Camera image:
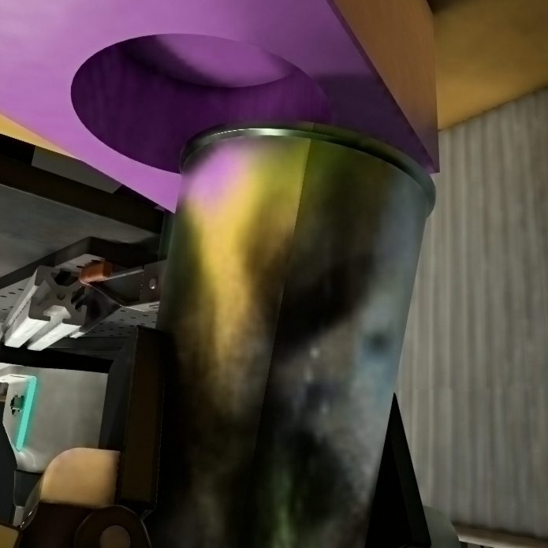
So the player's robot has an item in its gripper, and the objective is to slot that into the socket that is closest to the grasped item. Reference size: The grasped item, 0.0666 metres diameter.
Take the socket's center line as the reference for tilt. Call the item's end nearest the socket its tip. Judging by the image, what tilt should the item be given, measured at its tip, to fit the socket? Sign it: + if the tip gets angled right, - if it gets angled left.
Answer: -7°
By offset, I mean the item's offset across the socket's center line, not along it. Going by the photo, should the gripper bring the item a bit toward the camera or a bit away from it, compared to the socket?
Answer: A bit toward the camera, 6 mm.
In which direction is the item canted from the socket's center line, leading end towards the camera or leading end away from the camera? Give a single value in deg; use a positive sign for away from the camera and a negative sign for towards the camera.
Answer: -2
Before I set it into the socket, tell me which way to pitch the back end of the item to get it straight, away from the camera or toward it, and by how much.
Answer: Toward the camera by 2°
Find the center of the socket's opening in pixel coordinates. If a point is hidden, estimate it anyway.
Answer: [203, 121]
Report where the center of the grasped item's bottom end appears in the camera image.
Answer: [303, 186]
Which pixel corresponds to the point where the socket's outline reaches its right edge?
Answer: [331, 131]
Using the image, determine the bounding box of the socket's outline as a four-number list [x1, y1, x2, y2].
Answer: [71, 33, 332, 178]
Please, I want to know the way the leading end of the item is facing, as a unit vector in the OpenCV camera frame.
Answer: [0.19, -0.94, 0.29]
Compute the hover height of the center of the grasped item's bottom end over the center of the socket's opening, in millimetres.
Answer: 14 mm
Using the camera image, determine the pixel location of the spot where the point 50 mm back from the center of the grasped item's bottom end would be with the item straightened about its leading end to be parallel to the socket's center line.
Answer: [295, 379]
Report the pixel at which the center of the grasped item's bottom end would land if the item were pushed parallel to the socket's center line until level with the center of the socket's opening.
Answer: [305, 140]
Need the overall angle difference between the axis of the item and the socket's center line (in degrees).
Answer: 7 deg
